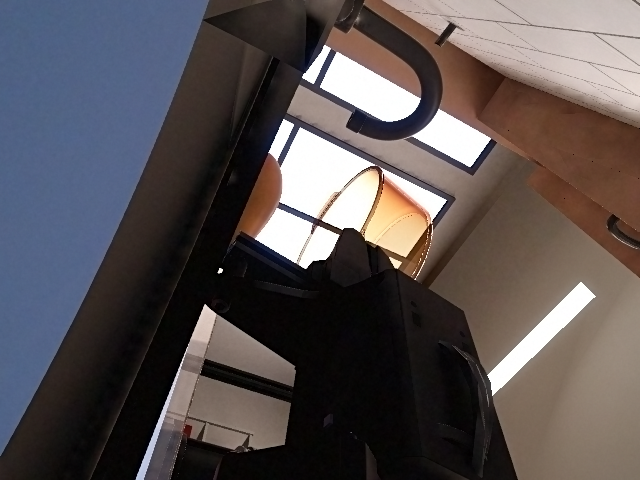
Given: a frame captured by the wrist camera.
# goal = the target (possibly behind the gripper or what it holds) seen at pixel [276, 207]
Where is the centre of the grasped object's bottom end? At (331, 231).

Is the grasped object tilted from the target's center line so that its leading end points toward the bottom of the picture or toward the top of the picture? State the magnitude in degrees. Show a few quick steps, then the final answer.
Leading end at (331, 231)
10 mm back along its center line: (346, 240)
If it were straight, that would be at (347, 238)
The difference has a component of 2.7 px toward the bottom of the picture
At about 1.82 px/mm, that's 2.7 / 1.82 = 1.5 mm
Its rear end leans asin(1.5 / 10) = 9° that way, so its leading end points toward the top of the picture
=> 9° up
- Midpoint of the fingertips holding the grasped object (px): (352, 251)
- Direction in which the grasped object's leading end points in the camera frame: [-0.82, -0.51, -0.25]
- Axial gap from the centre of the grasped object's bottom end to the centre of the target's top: 34.3 mm
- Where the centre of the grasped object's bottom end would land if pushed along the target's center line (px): (273, 205)
